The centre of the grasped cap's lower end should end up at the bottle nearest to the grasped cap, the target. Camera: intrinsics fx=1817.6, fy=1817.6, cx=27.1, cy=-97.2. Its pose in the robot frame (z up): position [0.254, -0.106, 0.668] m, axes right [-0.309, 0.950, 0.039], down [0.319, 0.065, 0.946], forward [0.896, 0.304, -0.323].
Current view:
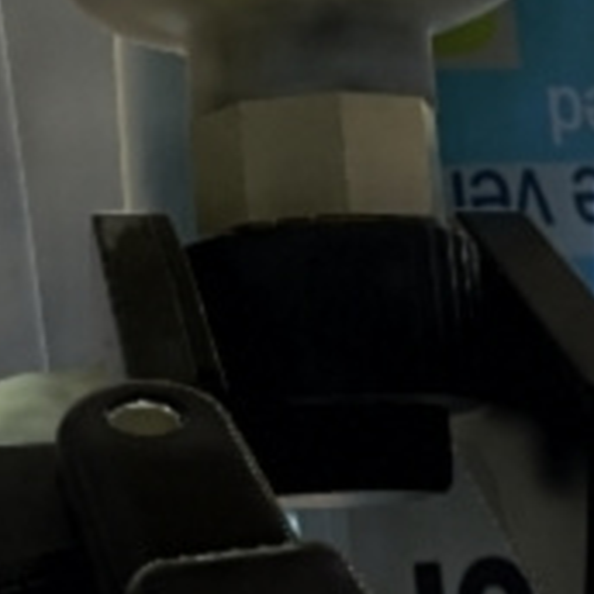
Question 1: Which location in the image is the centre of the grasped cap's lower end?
x=316, y=253

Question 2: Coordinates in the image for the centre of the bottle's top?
x=323, y=233

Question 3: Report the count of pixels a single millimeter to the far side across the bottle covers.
1.6

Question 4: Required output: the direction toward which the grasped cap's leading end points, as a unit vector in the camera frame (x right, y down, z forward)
[-0.03, -0.92, 0.38]

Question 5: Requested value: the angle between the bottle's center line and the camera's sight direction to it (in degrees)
82

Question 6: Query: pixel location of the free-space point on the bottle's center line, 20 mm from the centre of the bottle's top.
x=344, y=471

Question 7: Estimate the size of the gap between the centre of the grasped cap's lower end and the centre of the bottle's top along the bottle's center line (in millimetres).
1.8

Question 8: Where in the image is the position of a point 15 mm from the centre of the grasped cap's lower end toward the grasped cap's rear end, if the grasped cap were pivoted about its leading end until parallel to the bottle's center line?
x=332, y=431

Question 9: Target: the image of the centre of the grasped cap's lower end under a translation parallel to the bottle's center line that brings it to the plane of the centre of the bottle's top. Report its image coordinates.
x=315, y=233

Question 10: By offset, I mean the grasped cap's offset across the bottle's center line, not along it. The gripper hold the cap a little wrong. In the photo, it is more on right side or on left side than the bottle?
Left side

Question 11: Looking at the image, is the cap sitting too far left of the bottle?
Yes

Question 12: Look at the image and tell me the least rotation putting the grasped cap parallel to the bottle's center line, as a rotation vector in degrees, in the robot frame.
[-1, 3, 0]

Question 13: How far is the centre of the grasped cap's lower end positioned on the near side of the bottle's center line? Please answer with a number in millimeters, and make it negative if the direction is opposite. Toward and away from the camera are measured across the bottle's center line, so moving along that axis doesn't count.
0.2

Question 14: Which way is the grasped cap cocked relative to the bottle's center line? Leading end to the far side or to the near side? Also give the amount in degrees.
3° to the far side

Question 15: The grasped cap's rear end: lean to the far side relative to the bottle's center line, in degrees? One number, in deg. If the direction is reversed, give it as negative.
-3

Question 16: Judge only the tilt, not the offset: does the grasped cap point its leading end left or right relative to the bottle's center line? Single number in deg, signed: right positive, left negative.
0

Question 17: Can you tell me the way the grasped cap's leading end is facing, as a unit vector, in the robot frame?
[0.05, 0.02, -1.00]

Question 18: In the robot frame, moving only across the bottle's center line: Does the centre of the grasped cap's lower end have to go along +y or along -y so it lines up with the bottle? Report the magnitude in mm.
0.7 mm +y
